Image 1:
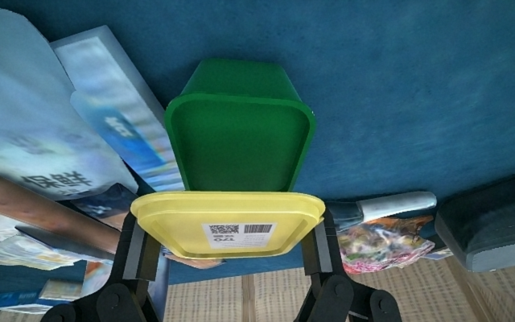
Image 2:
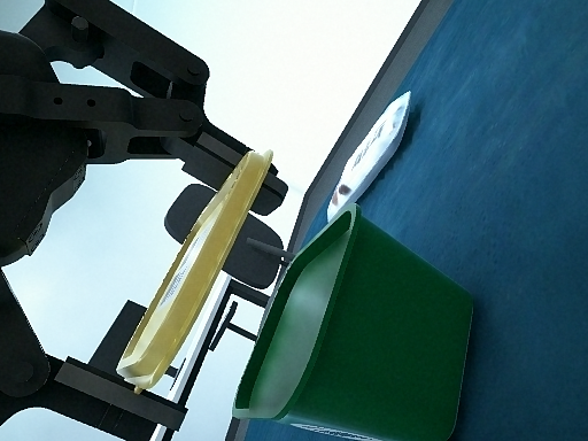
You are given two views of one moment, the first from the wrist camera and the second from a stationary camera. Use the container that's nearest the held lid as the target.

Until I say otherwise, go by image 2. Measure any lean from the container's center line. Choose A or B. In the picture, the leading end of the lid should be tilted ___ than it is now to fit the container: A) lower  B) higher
B

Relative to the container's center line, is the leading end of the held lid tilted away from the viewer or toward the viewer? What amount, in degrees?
away, 7 deg

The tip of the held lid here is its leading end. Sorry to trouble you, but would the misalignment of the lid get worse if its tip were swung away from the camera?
Yes

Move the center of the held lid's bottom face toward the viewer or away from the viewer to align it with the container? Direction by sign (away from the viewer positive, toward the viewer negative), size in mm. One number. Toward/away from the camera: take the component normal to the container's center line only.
10.2

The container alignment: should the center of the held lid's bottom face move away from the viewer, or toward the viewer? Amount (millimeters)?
away, 10.2 mm
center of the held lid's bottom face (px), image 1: (233, 230)
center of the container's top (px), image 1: (241, 164)
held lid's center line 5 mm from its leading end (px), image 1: (233, 240)
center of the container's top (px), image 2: (287, 315)
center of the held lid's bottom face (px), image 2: (195, 275)
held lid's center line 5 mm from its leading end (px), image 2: (181, 268)
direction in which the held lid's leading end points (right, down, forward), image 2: [0.84, 0.49, 0.23]
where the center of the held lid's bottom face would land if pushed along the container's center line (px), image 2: (291, 319)
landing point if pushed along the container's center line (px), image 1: (235, 173)

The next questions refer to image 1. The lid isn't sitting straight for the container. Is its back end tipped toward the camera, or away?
Away

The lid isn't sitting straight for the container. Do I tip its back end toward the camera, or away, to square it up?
Toward
